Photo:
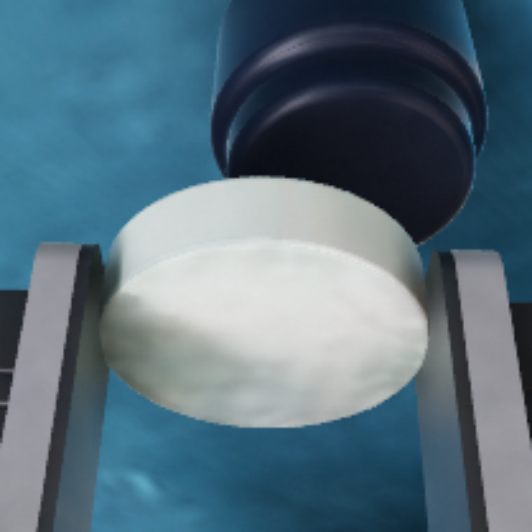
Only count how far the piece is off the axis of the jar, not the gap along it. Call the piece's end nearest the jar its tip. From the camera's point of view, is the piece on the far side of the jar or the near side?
The near side
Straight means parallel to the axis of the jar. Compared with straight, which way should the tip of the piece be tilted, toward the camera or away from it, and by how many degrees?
Away from the camera, 4°
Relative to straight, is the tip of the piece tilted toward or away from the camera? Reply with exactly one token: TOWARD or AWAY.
TOWARD
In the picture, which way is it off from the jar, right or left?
left
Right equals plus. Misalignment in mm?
-11.9 mm
